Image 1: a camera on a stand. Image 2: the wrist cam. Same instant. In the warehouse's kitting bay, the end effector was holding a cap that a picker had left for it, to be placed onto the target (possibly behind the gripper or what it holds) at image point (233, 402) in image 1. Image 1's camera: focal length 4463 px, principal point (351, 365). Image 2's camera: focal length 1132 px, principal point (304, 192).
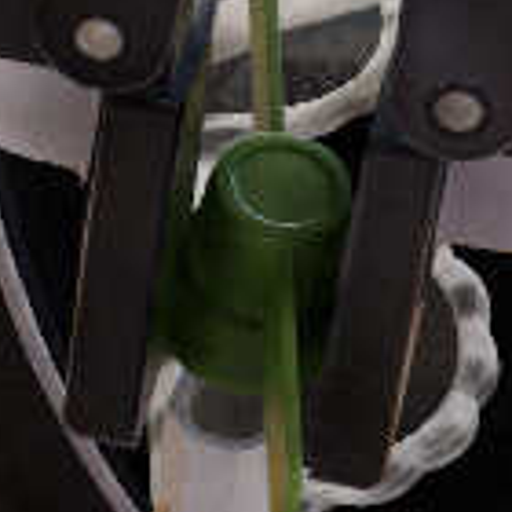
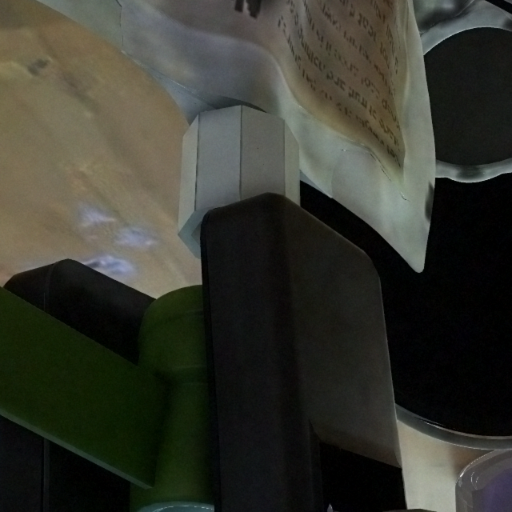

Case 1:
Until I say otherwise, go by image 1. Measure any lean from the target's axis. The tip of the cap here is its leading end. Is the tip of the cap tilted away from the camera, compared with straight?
Yes
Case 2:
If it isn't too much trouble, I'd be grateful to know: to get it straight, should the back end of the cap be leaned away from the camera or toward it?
Away
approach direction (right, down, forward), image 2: [-0.03, -0.81, 0.58]
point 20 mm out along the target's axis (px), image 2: (237, 417)
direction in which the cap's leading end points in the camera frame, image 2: [0.12, -0.78, 0.61]
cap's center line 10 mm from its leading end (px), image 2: (218, 425)
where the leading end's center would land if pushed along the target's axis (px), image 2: (236, 239)
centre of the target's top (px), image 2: (239, 235)
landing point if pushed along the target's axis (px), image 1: (240, 400)
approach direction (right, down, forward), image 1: [-0.09, 0.70, 0.71]
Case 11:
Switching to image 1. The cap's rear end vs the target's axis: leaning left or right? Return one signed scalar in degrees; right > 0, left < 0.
6
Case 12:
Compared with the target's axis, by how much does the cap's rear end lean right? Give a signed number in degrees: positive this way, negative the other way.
6
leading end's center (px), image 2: (235, 332)
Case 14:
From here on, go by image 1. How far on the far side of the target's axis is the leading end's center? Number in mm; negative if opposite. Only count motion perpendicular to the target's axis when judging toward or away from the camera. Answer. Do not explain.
0.4
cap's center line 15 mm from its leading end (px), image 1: (276, 219)
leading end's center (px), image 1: (249, 319)
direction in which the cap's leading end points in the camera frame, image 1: [-0.18, 0.59, 0.79]
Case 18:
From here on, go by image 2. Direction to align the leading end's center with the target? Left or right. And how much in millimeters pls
right, 0.3 mm
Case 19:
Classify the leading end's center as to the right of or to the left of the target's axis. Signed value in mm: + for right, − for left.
-0.3
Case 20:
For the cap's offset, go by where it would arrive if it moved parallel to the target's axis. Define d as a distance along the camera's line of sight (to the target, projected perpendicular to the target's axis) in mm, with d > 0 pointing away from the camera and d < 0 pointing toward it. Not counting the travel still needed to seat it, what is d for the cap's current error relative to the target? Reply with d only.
0.7
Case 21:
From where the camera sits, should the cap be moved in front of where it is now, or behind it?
in front
